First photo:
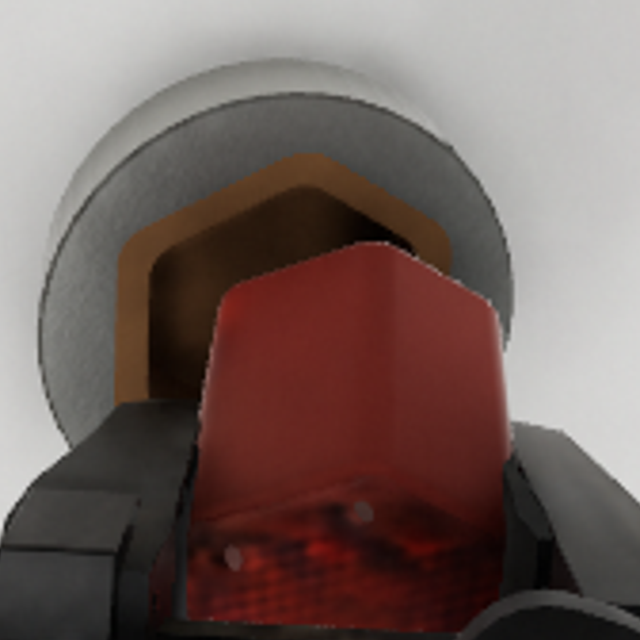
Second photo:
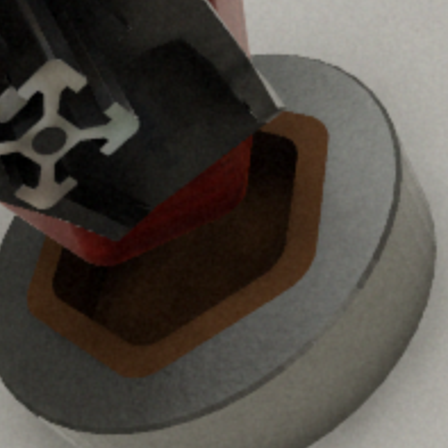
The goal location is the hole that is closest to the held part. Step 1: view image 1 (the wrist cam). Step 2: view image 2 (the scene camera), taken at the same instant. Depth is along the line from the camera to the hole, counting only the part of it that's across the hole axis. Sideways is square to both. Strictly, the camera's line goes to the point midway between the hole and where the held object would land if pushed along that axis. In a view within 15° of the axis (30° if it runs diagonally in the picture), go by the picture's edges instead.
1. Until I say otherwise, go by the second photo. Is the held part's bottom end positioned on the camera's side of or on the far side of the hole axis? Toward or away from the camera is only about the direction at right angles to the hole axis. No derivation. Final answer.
far side

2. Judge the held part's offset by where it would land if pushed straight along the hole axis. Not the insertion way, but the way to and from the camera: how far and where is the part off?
9.0 mm too far from the camera

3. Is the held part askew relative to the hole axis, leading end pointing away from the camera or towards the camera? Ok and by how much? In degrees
14° away

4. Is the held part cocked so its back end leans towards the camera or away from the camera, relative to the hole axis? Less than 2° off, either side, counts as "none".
towards

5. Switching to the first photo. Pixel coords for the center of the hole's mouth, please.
(285, 325)

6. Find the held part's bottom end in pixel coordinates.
(356, 352)

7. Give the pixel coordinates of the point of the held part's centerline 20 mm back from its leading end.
(352, 463)

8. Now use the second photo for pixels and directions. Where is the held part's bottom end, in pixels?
(126, 153)

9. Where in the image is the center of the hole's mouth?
(169, 221)

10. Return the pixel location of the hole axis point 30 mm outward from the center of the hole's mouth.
(64, 88)

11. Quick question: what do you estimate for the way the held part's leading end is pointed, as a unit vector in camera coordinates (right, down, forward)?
[0.20, 0.52, 0.83]

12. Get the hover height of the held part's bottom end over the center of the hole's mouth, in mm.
8.9

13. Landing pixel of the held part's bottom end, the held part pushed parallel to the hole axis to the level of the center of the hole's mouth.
(153, 189)

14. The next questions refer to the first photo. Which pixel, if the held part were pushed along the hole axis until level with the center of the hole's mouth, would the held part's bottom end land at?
(344, 322)

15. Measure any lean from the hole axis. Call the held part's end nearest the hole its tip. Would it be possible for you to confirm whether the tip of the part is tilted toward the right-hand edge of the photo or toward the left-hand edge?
It is tilted toward the right-hand edge.

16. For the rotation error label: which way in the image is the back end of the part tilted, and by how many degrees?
Left, 17°
